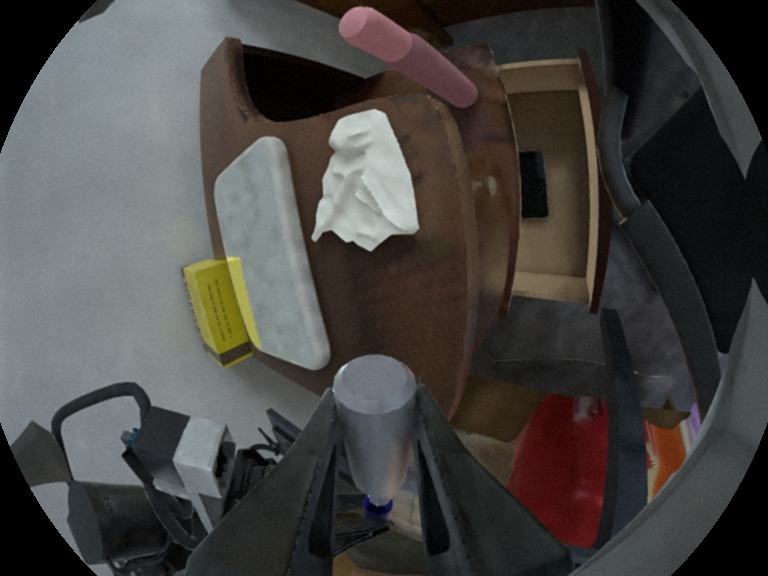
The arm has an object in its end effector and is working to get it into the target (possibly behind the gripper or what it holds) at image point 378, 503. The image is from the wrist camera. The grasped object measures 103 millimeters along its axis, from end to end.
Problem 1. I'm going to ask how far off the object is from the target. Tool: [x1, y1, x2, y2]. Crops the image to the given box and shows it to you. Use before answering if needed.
[330, 430, 430, 530]
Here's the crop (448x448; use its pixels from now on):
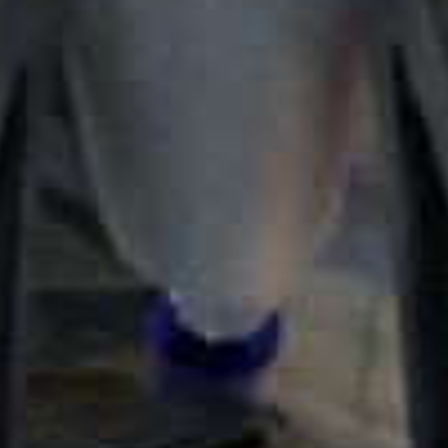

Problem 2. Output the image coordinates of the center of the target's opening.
(215, 327)

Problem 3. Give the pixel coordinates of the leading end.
(223, 295)

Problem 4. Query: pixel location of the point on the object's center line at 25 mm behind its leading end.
(218, 222)

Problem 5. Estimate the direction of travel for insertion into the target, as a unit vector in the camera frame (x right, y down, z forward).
[-0.09, 0.92, 0.38]

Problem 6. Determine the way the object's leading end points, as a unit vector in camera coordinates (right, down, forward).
[0.01, 0.89, 0.45]

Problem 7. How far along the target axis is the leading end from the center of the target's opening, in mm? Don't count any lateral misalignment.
10.2 mm

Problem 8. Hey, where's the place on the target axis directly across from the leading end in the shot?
(221, 298)

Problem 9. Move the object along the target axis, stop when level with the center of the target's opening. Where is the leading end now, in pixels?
(217, 324)

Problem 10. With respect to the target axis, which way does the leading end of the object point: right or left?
Right

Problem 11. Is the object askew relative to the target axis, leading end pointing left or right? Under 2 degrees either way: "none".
Right

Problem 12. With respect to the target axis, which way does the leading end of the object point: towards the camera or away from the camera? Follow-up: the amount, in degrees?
Away, 5 degrees

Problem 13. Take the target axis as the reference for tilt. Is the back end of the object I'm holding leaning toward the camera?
Yes.

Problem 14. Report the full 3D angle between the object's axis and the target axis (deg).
7 degrees
